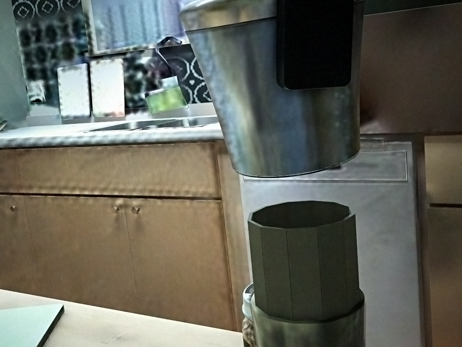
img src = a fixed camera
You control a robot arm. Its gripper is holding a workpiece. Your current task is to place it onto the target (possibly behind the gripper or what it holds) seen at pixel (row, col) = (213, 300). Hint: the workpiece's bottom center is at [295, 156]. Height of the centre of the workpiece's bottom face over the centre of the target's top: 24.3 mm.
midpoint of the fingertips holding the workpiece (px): [272, 95]
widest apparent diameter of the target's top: 107 px
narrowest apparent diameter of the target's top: 29 px
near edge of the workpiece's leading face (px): [297, 176]
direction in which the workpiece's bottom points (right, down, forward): [0.18, 0.94, 0.28]
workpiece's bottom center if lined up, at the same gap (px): [296, 153]
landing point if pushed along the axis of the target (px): [299, 218]

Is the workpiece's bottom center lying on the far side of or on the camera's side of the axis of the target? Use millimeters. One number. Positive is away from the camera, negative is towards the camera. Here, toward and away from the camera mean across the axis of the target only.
-7.6

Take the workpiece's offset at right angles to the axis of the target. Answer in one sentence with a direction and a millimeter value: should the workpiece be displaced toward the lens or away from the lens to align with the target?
It should be displaced 7.6 mm away from the lens.

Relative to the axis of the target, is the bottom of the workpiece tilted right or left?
right

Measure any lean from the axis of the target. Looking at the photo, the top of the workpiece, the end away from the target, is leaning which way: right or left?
left

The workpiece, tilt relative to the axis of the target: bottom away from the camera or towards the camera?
away

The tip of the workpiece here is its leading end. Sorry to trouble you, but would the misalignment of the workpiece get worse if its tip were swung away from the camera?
Yes
